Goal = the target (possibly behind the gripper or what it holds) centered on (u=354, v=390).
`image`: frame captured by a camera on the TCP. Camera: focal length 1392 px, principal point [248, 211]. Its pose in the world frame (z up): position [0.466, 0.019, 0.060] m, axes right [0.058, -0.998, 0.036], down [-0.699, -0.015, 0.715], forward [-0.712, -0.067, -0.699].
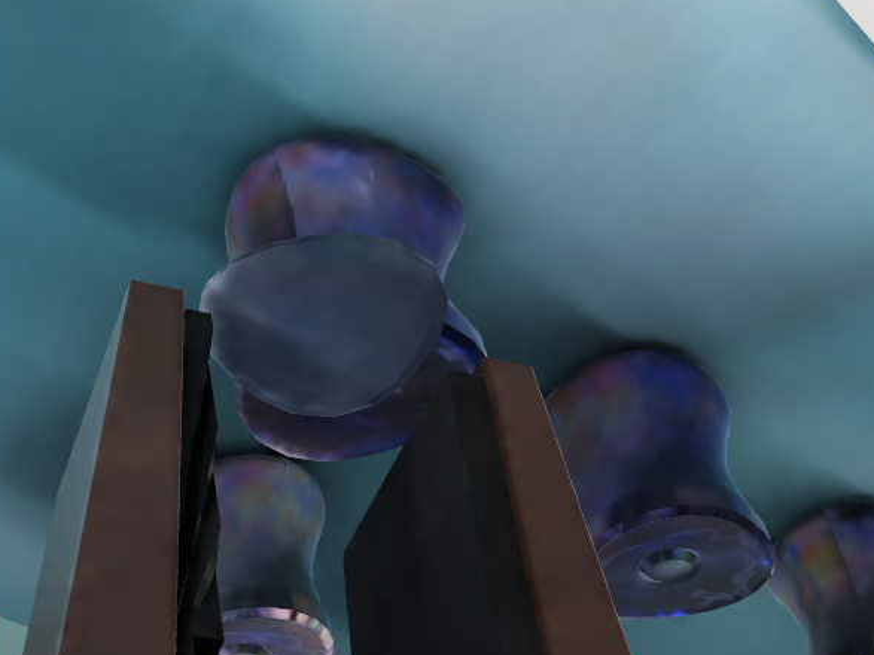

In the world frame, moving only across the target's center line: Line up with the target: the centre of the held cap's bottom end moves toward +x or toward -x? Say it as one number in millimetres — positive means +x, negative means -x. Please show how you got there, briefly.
Move to the right ≈ 2.1 mm, along [0.17, -0.99, 0.00]
Move further from the camera ≈ 12.7 mm, along [-0.99, -0.17, 0.00]
x: 2.1 × 0.17 + 12.7 × -0.99 = -12.2 mm
So: -12.2
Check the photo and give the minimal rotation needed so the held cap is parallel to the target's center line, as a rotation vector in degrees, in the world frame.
[1, -7, 0]
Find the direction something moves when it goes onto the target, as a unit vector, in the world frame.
[0.00, 0.00, -1.00]
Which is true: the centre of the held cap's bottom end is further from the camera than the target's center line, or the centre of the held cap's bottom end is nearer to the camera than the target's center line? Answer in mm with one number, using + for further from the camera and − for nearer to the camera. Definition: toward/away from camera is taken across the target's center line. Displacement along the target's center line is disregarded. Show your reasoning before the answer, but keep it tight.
Leading end at [322, 319], target at [354, 390]
Gap along the axis ≈ 2.0 mm
Pushed straight on, it lands at [321, 300]
Its miss has a component of 92.0 px nearer to the camera
Scale that way ≈ 7.27 px/mm
Offset = 92.0 / 7.27 = 12.7 mm
So: -12.7
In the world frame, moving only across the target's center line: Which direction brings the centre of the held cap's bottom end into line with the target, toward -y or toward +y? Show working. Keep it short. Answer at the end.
Move to the right ≈ 2.1 mm, along [0.17, -0.99, 0.00]
Move further from the camera ≈ 12.7 mm, along [-0.99, -0.17, 0.00]
y: 2.1 × -0.99 + 12.7 × -0.17 = -4.2 mm
So: -y
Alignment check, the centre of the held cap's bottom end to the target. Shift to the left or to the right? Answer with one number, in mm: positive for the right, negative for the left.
2.1
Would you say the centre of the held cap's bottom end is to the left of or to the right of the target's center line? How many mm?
left, 2.1 mm
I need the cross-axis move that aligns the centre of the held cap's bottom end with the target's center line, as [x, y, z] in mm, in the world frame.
[-12.1, -4.2, 0.0]
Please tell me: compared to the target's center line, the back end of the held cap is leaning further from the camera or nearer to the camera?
nearer
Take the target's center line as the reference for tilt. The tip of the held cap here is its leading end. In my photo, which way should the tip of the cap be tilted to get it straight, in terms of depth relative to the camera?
Toward the camera
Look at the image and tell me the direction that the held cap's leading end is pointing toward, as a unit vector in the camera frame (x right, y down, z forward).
[-0.03, -0.63, 0.78]
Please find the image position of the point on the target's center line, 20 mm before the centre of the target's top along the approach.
[377, 593]
